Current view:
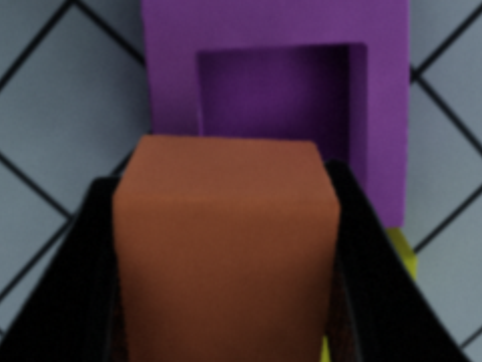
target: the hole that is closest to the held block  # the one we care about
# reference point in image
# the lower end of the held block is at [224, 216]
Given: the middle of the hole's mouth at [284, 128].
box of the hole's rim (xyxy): [193, 42, 367, 209]
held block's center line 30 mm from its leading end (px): [222, 287]
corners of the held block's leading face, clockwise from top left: [140, 133], [315, 140], [301, 291], [141, 284]
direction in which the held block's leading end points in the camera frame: [0.05, -0.31, 0.95]
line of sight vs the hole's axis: 17°
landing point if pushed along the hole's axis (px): [224, 196]
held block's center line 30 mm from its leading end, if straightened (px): [227, 290]
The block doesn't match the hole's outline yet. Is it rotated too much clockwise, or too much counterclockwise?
It's rotated too much clockwise.
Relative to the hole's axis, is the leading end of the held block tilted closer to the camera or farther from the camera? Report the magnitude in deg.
farther, 1°
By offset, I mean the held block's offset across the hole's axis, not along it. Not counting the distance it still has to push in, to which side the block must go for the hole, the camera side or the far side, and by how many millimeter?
To the camera side, 13.0 mm.
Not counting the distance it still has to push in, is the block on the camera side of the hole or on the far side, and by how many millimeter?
On the far side, 13.0 mm.
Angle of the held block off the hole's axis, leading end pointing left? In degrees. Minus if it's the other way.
-1
